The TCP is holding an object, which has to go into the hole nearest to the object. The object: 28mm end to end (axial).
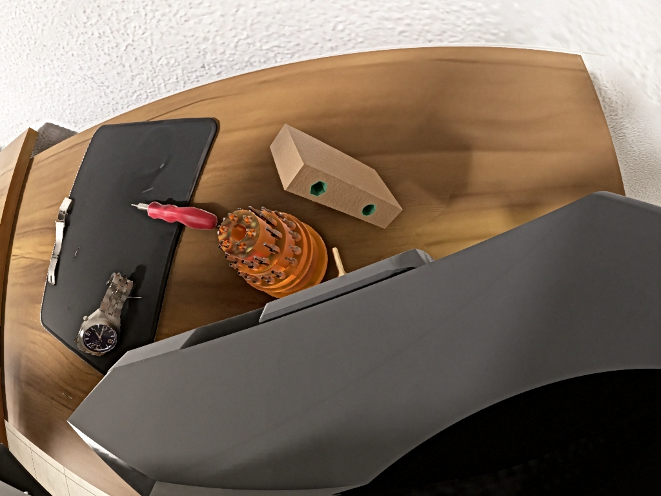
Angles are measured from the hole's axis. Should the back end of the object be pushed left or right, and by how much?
Right, 7°
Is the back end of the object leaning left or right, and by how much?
Left, 7°
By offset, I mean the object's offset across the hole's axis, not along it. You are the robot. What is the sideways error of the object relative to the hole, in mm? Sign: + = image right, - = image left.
-3.9 mm
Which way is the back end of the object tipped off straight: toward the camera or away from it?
The back end is tipped away from the camera.
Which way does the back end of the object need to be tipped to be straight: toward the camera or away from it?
The back end needs to be tipped toward the camera.
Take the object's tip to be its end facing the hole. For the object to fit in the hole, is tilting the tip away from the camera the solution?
Yes
